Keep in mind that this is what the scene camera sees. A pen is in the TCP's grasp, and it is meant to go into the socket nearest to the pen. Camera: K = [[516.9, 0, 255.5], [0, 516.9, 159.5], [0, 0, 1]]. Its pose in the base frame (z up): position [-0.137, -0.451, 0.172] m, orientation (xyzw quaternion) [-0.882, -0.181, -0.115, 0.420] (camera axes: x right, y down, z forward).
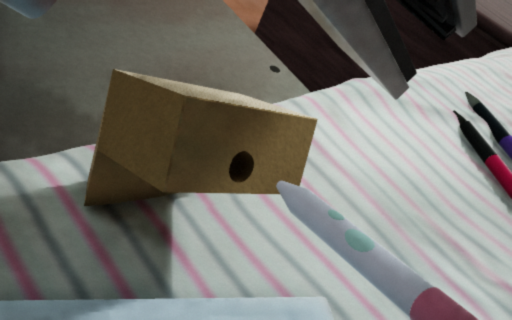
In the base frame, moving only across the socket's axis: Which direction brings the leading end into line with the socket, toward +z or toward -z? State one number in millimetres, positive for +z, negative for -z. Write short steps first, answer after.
Move toward the bottom of the picture ≈ 0.2 mm, along [-0.02, -0.64, -0.77]
Move further from the camera ≈ 0.7 mm, along [0.74, 0.51, -0.44]
z: 0.2 × -0.77 + 0.7 × -0.44 = -0.5 mm
Final answer: -0.5
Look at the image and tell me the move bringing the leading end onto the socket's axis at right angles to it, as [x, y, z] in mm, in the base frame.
[0.5, 0.2, -0.4]
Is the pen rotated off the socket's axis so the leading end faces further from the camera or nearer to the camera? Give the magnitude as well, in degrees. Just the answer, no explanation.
7 degrees further
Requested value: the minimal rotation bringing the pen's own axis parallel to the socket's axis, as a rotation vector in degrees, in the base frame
[-7, -1, 9]
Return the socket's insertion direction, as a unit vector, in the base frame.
[-0.67, 0.58, -0.46]
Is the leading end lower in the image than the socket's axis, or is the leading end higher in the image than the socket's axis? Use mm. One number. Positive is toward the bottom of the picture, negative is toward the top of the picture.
-0.2
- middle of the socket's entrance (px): [241, 166]
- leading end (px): [280, 184]
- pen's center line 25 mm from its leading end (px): [326, 223]
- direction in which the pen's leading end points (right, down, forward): [-0.49, -0.40, 0.78]
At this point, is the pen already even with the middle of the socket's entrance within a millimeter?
no
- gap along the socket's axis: 20.2 mm
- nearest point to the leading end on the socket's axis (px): [281, 185]
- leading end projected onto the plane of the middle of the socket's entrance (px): [240, 165]
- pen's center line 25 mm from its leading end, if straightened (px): [339, 213]
